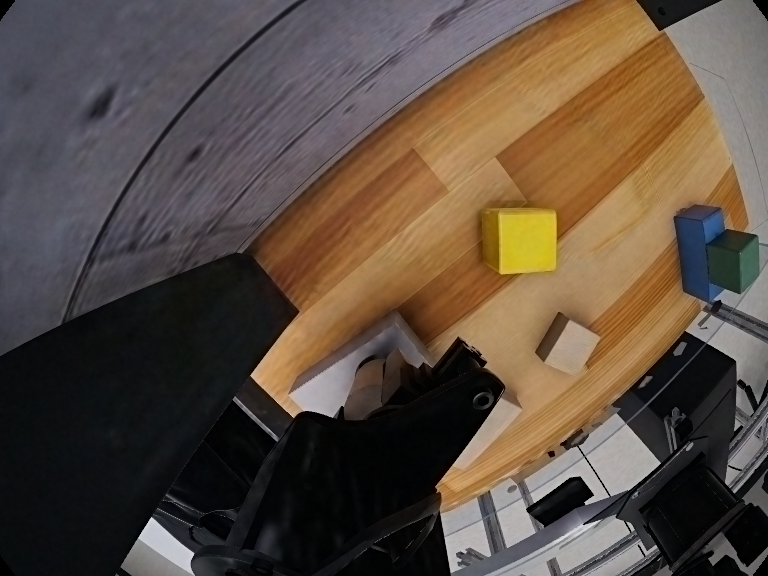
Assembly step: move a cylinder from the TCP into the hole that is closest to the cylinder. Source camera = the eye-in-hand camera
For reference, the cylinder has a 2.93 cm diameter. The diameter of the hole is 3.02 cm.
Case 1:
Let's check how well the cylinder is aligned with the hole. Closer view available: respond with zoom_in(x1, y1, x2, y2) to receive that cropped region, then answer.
zoom_in(330, 320, 440, 430)
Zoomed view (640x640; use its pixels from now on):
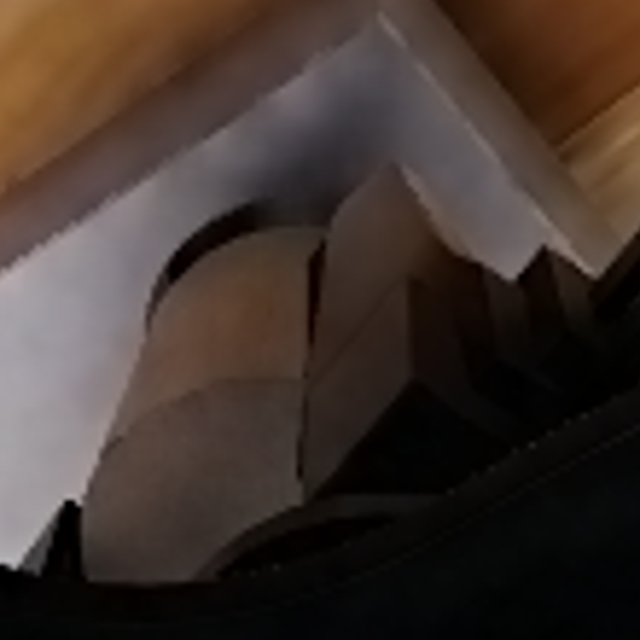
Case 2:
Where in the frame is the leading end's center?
[308, 379]
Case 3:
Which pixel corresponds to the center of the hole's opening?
[311, 341]
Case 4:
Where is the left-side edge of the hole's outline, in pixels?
[144, 332]
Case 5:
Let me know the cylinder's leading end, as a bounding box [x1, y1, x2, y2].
[144, 224, 476, 522]
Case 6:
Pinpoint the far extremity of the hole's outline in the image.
[304, 476]
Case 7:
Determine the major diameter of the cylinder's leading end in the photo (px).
334
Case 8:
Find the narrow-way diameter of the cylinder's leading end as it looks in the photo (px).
296
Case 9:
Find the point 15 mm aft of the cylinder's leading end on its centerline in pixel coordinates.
[294, 458]
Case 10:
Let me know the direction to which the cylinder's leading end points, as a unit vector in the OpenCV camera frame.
[0.07, -0.14, 0.99]
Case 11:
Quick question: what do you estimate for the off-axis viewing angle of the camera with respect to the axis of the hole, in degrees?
31
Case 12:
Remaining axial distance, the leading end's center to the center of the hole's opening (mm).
5.7 mm
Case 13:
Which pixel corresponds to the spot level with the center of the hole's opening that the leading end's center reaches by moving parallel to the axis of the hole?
[310, 345]
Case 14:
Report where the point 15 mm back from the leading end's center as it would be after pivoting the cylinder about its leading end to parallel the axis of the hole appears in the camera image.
[303, 476]
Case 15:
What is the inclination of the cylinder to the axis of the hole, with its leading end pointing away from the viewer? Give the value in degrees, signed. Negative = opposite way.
7
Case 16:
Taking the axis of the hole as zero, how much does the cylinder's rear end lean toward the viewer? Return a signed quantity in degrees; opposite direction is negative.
7
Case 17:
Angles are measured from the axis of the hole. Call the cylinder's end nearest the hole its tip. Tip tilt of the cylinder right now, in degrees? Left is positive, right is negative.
-3°
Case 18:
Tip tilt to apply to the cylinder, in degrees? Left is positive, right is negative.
+3°
